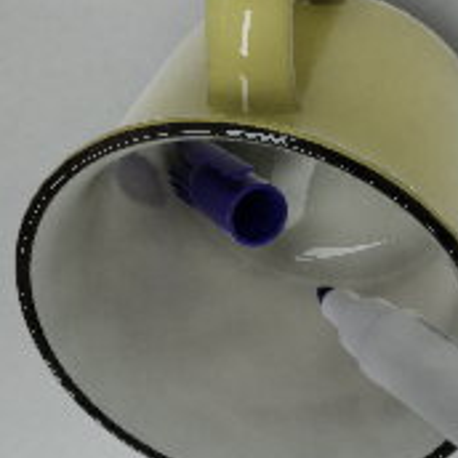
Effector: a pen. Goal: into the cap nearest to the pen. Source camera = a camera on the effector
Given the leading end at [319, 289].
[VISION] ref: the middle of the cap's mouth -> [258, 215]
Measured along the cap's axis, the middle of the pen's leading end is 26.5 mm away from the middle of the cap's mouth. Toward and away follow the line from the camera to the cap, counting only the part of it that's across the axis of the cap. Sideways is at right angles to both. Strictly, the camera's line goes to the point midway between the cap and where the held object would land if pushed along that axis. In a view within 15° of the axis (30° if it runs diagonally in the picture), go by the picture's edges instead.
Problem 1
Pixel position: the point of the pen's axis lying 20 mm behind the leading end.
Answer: [368, 327]
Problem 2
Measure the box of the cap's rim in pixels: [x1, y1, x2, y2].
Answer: [232, 188, 283, 242]
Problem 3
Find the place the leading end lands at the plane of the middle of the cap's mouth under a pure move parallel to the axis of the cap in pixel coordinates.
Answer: [262, 248]
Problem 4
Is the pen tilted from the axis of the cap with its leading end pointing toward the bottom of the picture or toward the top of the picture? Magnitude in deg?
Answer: 1° up
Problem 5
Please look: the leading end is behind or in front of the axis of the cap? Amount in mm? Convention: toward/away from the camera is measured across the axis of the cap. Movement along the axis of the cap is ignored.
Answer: 6.3 mm behind
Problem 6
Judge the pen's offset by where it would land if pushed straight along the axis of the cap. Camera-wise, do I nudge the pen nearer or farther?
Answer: nearer
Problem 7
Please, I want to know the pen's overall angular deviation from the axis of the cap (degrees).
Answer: 2
